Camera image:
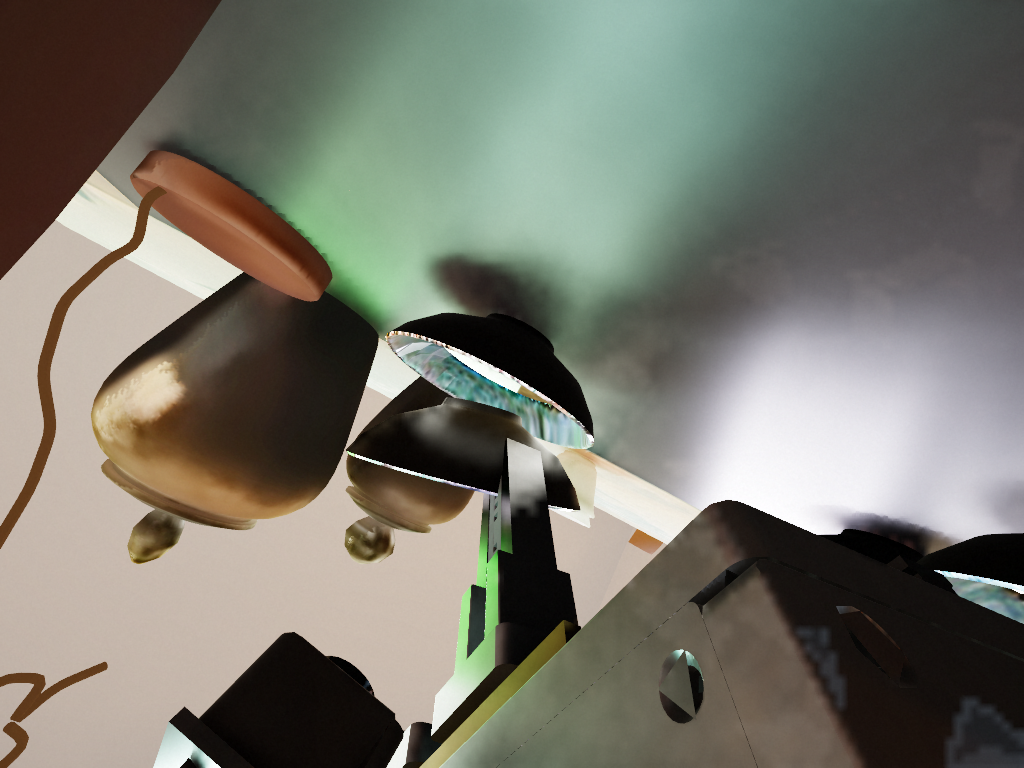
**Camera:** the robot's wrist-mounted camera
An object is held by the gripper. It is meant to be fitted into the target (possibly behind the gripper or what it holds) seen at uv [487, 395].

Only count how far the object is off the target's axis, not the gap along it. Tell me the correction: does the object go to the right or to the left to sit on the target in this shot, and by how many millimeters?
To the left, 1 millimeter
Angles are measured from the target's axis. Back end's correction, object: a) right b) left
b
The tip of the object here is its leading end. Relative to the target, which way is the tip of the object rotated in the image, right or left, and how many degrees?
Left, 13 degrees
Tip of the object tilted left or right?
Left
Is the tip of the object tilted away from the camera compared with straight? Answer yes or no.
no
